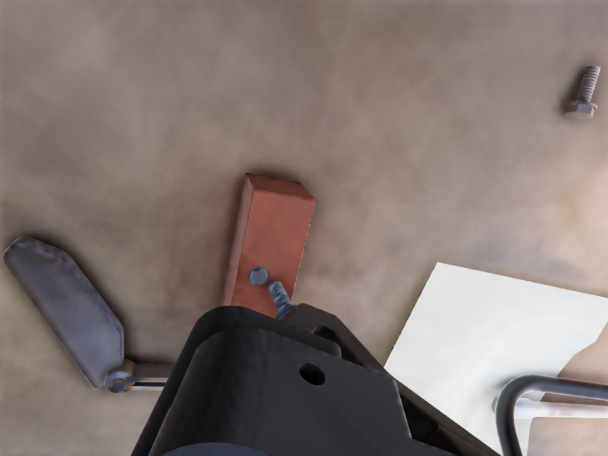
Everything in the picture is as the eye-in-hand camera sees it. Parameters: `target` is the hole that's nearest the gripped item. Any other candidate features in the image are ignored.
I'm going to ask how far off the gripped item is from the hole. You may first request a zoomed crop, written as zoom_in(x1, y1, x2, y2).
zoom_in(210, 230, 310, 330)
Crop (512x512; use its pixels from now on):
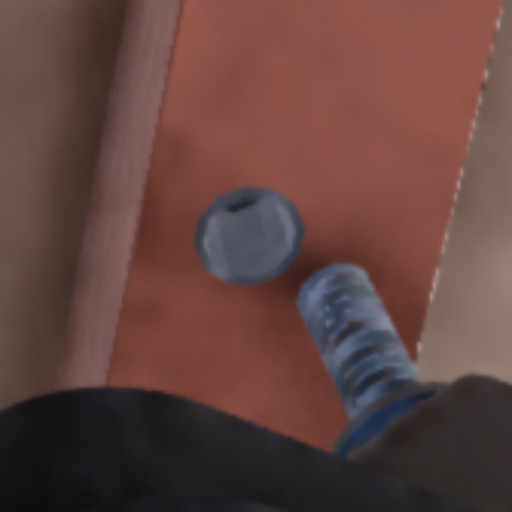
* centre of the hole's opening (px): (249, 236)
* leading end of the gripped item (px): (334, 294)
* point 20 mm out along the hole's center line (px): (287, 372)
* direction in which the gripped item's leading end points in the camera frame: [-0.36, -0.50, 0.79]
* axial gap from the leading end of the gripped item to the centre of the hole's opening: 0.21 cm
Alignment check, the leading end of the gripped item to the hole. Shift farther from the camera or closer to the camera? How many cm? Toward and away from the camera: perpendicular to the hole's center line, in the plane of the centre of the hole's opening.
closer, 0.57 cm
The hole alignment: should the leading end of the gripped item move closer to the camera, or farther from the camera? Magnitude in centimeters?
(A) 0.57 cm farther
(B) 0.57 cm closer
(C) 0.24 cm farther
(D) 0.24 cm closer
B
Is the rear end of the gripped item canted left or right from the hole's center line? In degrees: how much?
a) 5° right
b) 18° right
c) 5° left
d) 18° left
a
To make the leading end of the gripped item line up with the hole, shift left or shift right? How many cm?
left, 0.47 cm
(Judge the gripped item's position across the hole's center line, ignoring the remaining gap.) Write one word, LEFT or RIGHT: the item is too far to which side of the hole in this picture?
RIGHT
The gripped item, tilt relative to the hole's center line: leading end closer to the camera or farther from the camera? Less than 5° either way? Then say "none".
closer
